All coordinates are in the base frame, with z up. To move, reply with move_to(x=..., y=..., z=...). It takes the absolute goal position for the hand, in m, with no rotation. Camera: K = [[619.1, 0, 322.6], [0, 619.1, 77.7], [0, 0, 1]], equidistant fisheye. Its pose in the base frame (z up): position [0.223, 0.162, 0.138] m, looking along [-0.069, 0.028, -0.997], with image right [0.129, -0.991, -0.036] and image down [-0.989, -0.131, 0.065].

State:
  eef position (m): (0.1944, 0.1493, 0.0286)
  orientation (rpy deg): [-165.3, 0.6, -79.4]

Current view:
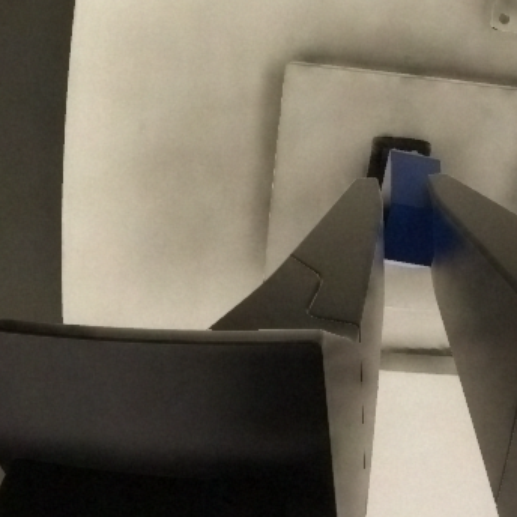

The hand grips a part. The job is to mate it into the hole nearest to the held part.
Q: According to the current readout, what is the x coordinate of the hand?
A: 0.1944
